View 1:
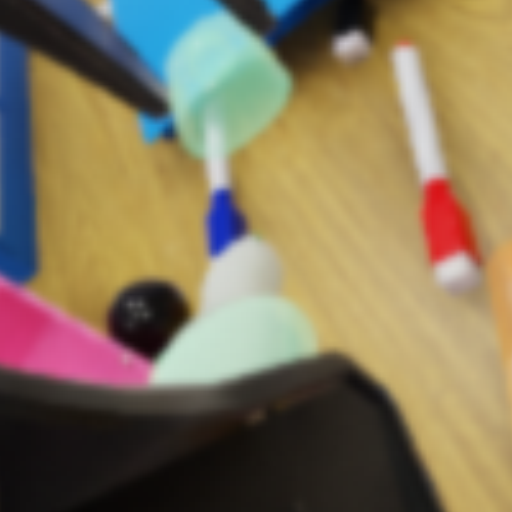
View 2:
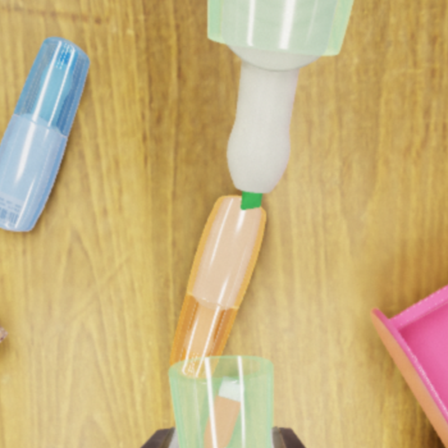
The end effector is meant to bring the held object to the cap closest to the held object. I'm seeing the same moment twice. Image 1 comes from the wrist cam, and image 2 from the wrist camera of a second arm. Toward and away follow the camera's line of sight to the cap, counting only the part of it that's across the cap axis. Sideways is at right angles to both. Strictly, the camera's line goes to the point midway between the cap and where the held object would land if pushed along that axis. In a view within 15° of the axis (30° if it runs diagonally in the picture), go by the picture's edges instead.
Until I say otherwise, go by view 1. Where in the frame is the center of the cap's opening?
x=235, y=110
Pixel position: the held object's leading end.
x=249, y=240
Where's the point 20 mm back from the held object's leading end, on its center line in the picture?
x=239, y=305
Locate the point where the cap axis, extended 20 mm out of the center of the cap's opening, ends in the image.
x=256, y=154
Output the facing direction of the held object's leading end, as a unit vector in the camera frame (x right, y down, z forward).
[0.08, -0.41, 0.91]
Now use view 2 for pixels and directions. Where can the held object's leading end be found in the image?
x=249, y=210
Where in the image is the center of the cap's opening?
x=220, y=367
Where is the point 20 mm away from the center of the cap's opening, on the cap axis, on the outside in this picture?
x=215, y=286
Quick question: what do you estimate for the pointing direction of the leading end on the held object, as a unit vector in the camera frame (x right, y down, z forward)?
[-0.11, 0.83, 0.55]
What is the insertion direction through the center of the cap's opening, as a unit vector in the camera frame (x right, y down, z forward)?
[0.06, 0.93, 0.36]
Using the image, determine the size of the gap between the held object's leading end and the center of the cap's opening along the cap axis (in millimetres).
36.1
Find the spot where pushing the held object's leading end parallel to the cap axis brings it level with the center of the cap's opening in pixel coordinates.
x=256, y=361
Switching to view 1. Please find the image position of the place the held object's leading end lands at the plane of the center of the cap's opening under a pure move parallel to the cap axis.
x=212, y=146
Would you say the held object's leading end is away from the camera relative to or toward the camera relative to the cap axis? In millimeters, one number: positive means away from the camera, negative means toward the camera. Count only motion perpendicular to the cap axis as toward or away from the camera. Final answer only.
5.5
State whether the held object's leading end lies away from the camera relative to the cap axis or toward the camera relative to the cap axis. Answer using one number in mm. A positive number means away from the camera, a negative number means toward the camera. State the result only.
5.5
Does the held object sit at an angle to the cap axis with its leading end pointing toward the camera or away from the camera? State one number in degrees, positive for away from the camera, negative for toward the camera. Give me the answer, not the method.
8
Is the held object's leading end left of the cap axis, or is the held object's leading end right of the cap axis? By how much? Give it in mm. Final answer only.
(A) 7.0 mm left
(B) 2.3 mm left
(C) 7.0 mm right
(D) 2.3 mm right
A
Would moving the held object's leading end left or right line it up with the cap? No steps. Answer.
right
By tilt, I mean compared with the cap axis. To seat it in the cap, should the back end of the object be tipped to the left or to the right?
right
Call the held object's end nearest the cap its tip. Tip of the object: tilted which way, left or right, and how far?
14° to the right
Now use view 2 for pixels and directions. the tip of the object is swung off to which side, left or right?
left
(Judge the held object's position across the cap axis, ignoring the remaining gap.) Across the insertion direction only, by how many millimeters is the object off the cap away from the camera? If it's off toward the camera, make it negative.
+2.5 mm
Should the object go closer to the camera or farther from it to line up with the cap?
Closer
